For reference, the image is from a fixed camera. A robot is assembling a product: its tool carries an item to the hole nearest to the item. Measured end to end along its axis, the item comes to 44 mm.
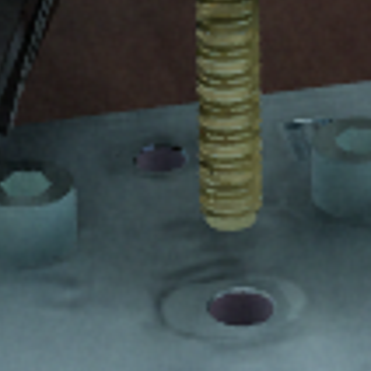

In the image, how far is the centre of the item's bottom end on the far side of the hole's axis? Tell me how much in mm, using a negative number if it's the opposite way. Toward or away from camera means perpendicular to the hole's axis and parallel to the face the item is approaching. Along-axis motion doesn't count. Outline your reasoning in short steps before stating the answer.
Bottom at (230,219), hole at (241,306)
Gap along the axis ≈ 7.7 mm
Pushed straight in, it lands at (231,271)
Its miss has a component of 36.2 px further from the camera
Scale that way ≈ 4.32 px/mm
Offset = 36.2 / 4.32 = 8.4 mm
Final answer: 8.4
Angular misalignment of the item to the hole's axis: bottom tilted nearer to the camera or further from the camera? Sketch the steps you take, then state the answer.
If it were straight, the item would be seen about 58° from end-on
It's seen about 64° from end-on
Its top leans 64 - 58 = 6° further from the camera, so its bottom points nearer to the camera
Final answer: Nearer
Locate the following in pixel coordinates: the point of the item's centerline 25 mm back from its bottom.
(227,36)
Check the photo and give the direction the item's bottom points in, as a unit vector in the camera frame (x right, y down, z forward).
[0.02, 0.89, 0.45]
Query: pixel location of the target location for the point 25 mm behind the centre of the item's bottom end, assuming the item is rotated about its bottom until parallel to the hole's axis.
(225,46)
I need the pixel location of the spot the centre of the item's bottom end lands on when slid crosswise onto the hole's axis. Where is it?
(240,255)
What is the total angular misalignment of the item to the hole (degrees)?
6°
